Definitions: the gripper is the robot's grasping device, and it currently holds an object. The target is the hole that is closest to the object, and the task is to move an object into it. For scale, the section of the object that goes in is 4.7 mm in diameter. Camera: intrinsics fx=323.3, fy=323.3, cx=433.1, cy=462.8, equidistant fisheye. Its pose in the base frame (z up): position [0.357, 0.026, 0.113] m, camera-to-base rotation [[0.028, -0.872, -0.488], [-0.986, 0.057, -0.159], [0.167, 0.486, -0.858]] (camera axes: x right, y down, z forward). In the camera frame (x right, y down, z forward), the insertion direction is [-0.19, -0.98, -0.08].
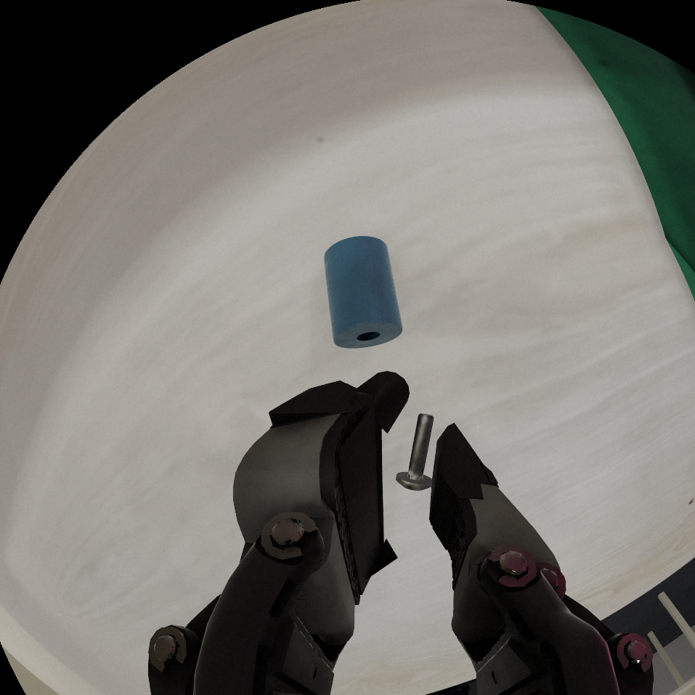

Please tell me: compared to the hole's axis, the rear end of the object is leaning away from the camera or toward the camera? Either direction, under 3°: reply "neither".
Away
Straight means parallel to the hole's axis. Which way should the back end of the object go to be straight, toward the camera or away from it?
Toward the camera, by 12°.
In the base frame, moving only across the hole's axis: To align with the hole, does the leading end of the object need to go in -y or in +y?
+y
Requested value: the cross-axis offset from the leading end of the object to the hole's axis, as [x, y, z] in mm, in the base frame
[2.3, 12.9, 8.7]
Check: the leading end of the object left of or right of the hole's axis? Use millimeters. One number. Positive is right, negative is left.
12
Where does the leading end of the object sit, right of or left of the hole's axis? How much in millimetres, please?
12 mm right
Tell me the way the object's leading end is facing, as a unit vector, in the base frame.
[0.95, -0.20, -0.23]
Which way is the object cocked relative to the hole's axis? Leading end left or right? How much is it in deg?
21° right
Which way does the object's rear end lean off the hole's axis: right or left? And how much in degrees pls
21° left
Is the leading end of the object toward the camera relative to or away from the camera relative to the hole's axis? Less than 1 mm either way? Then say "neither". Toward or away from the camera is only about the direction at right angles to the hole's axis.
Away
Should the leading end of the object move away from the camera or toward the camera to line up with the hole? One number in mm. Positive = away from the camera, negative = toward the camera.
-10
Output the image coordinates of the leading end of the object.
(426,414)
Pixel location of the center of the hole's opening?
(368,336)
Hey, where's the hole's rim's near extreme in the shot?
(366,332)
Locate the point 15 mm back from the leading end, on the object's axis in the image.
(417,462)
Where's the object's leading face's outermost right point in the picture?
(434,415)
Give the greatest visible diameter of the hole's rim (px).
24
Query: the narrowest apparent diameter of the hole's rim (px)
8
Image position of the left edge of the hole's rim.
(356,338)
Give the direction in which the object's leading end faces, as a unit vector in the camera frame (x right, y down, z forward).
[0.19, -0.95, -0.24]
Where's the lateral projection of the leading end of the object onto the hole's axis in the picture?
(383,420)
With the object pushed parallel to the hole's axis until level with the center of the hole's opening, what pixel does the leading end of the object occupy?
(411,339)
